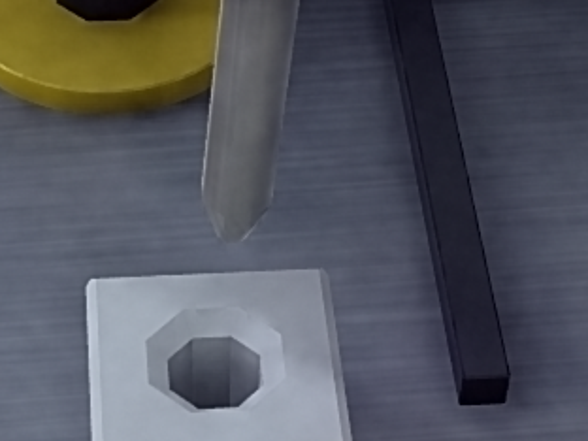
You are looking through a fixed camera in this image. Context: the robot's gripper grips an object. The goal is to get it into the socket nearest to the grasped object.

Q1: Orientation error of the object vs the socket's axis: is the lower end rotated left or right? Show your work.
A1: Lower end at (231, 235)
20 mm back along its center line: (252, 60)
If it were straight, that would be at (234, 65)
The difference has a component of 18.2 px right
At about 12.11 px/mm, that's 18.2 / 12.11 = 1.5 mm
Its top leans asin(1.5 / 20) = 4° that way, so its lower end points left
Answer: Left

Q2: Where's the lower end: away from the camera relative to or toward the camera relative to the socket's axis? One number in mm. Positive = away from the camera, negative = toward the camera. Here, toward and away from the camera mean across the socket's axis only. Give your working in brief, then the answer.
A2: Lower end at (231, 235), socket at (215, 358)
Gap along the axis ≈ 16.1 mm
Pushed straight in, it lands at (229, 352)
Its miss has a component of 6.4 px away from the camera
Scale that way ≈ 7.94 px/mm
Offset = 6.4 / 7.94 = 0.8 mm
Answer: 0.8

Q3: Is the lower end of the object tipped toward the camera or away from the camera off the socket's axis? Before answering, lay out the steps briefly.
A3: Lower end at (231, 235)
20 mm back along its center line: (252, 60)
If it were straight, that would be at (234, 65)
The difference has a component of 6.7 px away from the camera
At about 8.04 px/mm, that's 6.7 / 8.04 = 0.8 mm
Its top leans asin(0.8 / 20) = 2° that way, so its lower end points toward the camera
Answer: Toward
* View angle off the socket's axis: 41 degrees
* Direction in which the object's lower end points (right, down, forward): [-0.08, 0.69, 0.72]
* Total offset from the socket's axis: 1.5 mm
